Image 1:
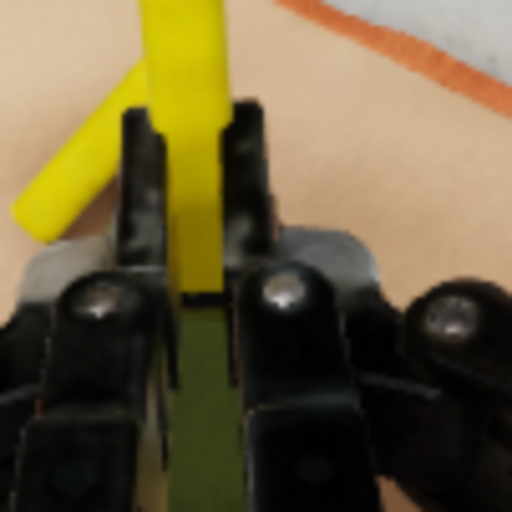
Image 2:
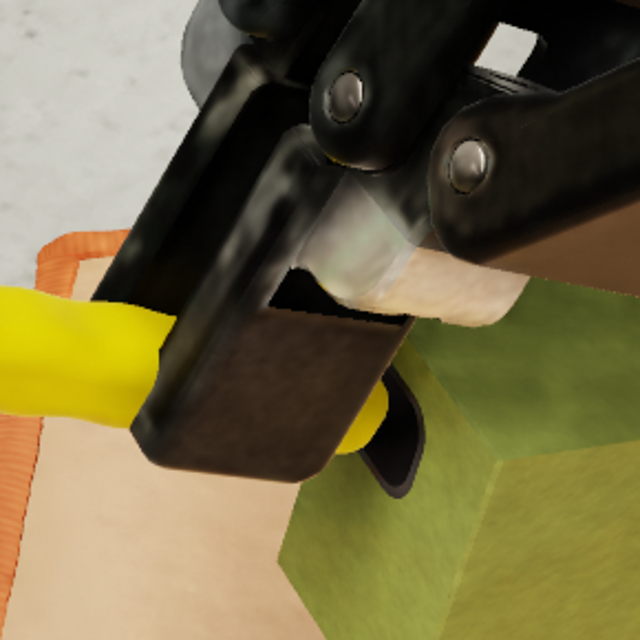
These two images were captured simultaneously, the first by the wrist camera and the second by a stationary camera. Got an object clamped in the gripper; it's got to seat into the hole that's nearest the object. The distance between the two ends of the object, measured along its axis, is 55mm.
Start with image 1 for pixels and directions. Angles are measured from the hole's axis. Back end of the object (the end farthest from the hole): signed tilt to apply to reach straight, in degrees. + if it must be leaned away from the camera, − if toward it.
16.6°
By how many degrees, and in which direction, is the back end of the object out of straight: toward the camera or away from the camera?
16.6°, toward the camera
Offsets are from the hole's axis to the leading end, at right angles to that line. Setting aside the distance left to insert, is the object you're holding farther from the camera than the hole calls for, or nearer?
Nearer
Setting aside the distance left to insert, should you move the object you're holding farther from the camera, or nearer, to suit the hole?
Farther
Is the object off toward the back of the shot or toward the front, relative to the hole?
Toward the front
